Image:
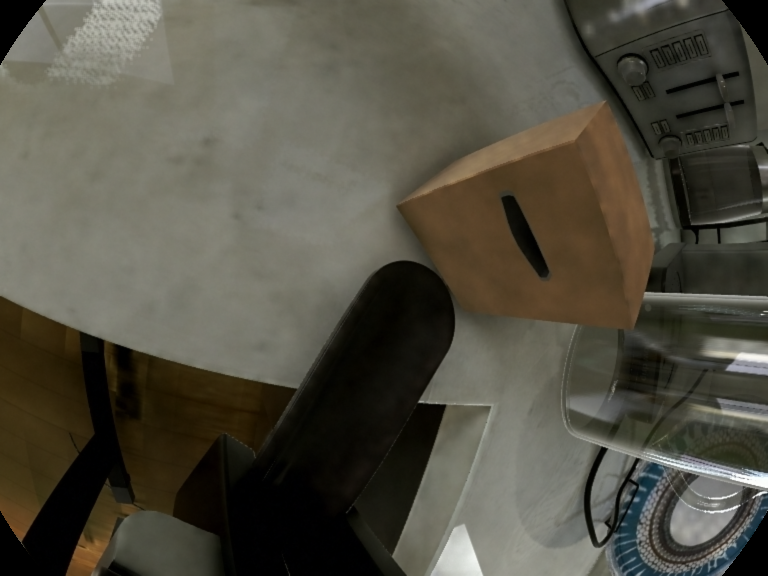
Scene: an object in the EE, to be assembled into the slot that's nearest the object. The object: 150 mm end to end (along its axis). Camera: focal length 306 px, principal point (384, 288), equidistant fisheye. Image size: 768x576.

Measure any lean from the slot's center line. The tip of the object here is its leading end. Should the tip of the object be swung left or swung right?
It should be swung right.

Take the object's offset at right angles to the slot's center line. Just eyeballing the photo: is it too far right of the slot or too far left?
It's too far left.

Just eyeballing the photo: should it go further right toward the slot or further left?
It should go further right.
